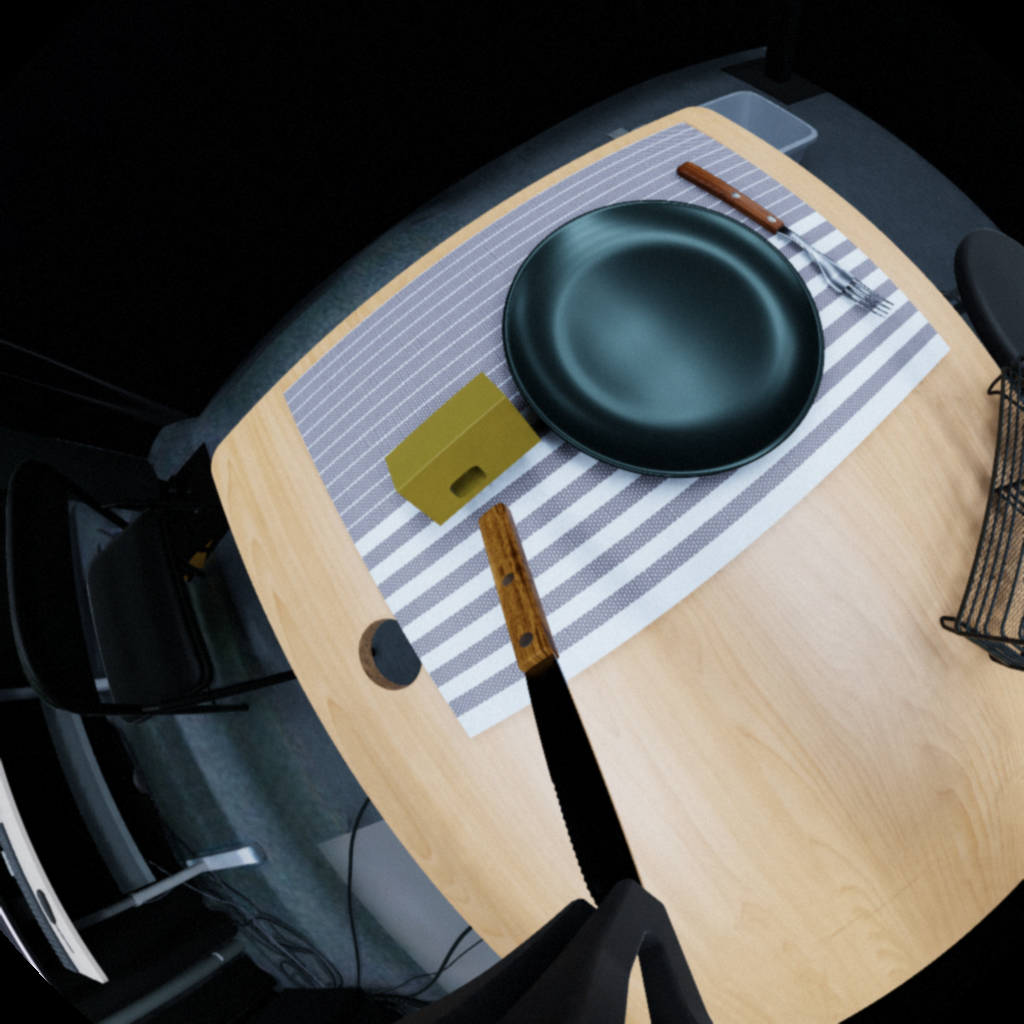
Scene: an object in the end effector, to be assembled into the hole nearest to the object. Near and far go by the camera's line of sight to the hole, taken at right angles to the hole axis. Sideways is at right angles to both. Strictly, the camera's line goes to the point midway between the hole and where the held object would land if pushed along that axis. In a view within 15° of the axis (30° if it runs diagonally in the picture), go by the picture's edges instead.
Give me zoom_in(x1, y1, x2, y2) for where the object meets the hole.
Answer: zoom_in(410, 420, 590, 600)
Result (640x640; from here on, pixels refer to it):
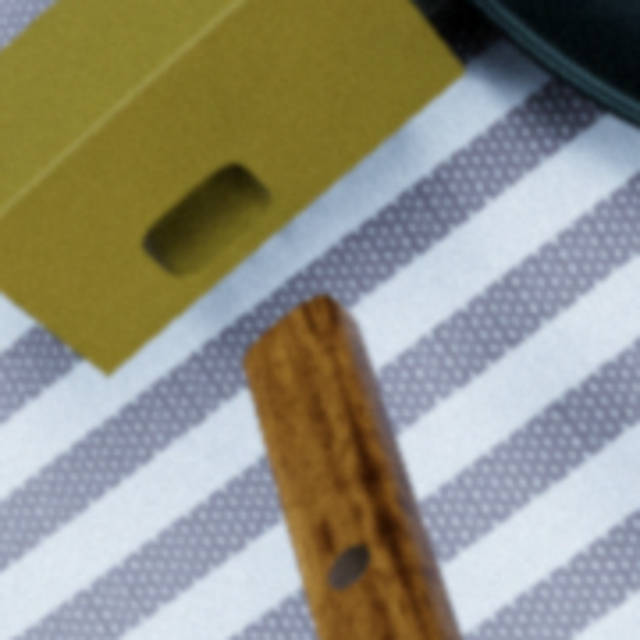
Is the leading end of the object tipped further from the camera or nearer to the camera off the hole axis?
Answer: further
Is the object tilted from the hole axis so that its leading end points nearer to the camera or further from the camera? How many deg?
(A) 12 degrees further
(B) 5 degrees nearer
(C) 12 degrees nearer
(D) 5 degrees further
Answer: A
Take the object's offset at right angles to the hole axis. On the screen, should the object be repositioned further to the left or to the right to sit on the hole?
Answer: It should be repositioned further to the left.
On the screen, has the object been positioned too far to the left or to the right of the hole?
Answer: It has been positioned too far to the right.
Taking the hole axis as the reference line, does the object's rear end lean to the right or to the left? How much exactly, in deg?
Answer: left, 7 degrees
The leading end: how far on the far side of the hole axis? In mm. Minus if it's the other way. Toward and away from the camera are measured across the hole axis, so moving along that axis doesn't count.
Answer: 9
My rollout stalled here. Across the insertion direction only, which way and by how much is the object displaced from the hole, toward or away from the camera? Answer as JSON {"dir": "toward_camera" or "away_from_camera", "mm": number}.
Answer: {"dir": "away_from_camera", "mm": 9}
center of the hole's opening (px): (207, 221)
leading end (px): (296, 333)
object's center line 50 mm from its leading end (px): (365, 551)
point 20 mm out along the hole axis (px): (252, 298)
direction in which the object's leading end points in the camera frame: [-0.19, -0.51, 0.84]
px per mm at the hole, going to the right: 6.7
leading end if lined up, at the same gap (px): (256, 305)
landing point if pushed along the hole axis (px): (246, 249)
